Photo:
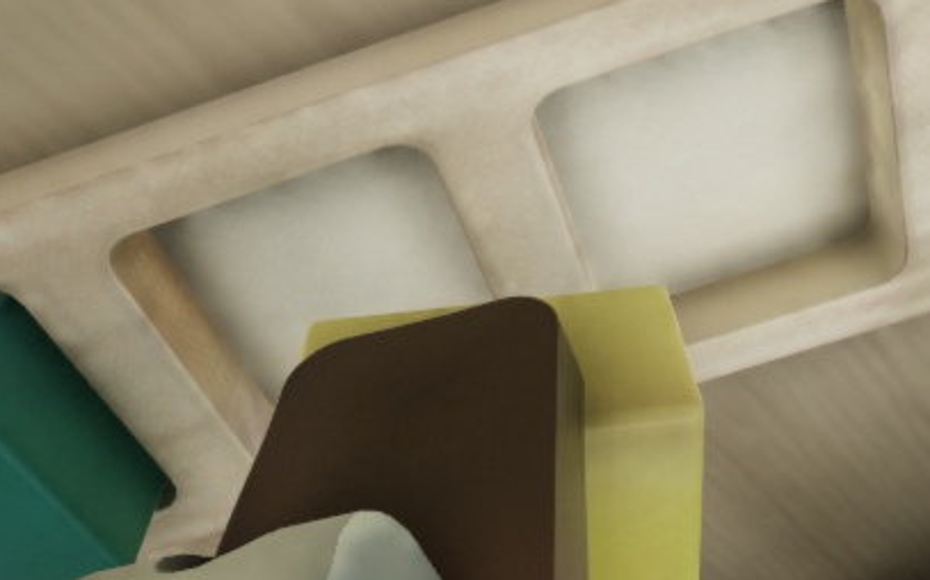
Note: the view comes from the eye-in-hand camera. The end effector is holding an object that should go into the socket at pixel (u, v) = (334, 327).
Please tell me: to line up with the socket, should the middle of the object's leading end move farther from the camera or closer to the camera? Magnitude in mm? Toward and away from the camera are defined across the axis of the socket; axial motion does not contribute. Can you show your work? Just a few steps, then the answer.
Leading end at (506,424), socket at (334,327)
Gap along the axis ≈ 23.6 mm
Pushed straight in, it lands at (497,290)
Its miss has a component of 45.1 px closer to the camera
Scale that way ≈ 6.64 px/mm
Offset = 45.1 / 6.64 = 6.8 mm
Answer: farther, 6.8 mm

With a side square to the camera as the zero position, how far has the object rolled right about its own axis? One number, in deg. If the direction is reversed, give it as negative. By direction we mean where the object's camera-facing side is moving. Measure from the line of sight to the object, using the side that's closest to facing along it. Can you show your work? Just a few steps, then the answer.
Across its leading end, its midline runs from (344,443) to (666,406)
Square to the camera, that would run from (342,434) to (666,415)
So it's rolled about 4° left
Answer: -4

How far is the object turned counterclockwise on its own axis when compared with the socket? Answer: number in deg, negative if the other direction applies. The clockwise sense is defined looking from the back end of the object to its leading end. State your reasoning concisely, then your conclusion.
Across its leading end, its midline runs from (344,443) to (666,406)
Matched to the socket, that would run from (356,468) to (662,379)
So it's rolled about 13° clockwise
Answer: -13
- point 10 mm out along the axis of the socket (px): (324,380)
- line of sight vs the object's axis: 45°
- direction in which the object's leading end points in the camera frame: [-0.09, -0.57, 0.82]
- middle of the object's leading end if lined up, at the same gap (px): (307,469)
